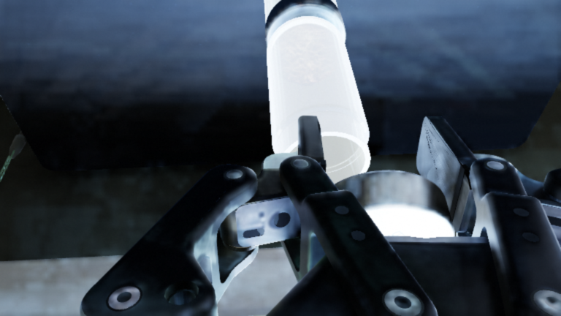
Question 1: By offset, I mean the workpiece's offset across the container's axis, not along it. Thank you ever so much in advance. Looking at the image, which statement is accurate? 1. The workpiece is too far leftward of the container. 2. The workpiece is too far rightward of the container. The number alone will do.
2
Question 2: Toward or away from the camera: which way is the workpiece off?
Toward the camera
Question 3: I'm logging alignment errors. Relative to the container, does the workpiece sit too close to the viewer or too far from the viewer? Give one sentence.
It sits too close to the viewer.
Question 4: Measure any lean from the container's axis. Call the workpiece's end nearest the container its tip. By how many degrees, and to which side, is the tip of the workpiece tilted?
4° to the right
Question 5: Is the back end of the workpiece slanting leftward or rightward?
It slants leftward.
